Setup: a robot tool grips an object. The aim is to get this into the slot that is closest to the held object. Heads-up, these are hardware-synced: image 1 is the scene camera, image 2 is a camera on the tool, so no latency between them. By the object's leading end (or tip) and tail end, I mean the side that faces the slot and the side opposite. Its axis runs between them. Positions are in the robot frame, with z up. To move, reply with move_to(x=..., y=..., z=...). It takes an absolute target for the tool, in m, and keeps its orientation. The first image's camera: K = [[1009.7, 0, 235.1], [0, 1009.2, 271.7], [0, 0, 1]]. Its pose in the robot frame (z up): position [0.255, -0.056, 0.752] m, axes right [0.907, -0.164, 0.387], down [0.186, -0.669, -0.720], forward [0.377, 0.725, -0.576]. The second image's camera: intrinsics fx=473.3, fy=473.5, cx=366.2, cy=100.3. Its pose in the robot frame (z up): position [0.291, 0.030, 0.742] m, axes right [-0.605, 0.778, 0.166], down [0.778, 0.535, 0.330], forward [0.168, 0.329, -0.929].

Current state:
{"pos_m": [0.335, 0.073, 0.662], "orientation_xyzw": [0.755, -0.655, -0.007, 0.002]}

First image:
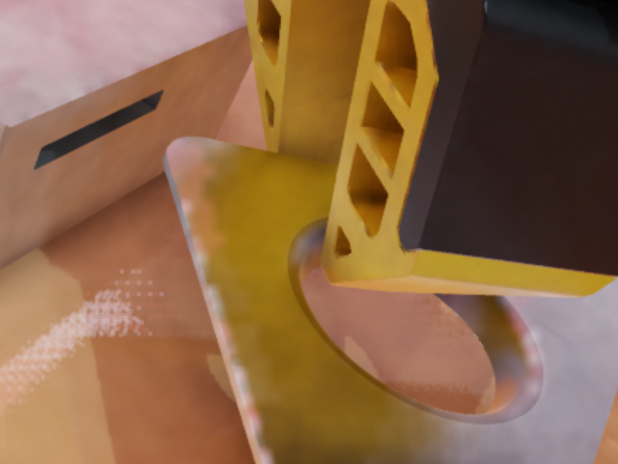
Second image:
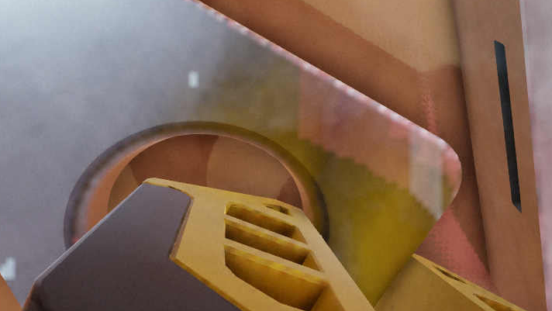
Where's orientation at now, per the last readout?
[0.755, -0.655, -0.007, 0.002]
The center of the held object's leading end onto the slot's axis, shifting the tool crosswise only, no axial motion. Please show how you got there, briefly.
Now at [0.335, 0.073, 0.662]
Move by [-0.002, -0.002, -0.003]
x: 0.335 - 0.002 = 0.333
y: 0.073 - 0.002 = 0.071
z: 0.662 - 0.003 = 0.659
Answer: move_to(x=0.333, y=0.071, z=0.659)
